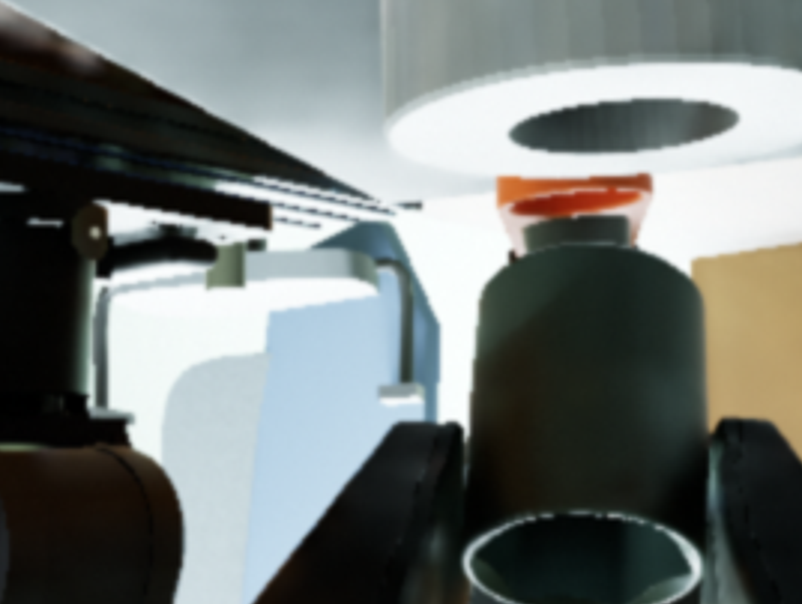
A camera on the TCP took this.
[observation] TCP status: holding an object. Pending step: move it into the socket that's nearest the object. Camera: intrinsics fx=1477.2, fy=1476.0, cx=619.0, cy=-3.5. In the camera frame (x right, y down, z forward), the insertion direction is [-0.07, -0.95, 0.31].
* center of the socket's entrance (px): [623, 128]
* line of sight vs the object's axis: 57°
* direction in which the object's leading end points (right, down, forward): [0.01, -0.71, 0.70]
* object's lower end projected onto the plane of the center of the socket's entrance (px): [578, 109]
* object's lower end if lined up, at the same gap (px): [637, 311]
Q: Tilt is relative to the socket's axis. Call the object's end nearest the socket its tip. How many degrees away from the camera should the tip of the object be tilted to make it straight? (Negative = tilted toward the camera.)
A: -26°
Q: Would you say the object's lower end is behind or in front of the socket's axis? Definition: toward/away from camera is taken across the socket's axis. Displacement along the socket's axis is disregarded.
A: in front
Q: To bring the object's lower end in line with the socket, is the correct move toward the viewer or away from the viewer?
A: away
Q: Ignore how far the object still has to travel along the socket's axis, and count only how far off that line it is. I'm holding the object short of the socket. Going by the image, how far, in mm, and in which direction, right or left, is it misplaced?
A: 3.3 mm, left
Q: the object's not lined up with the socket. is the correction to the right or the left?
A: to the right
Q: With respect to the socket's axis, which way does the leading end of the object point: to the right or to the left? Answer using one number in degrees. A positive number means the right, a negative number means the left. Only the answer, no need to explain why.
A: 4
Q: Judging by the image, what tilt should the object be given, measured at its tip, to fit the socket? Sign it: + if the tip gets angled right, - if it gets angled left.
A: -4°
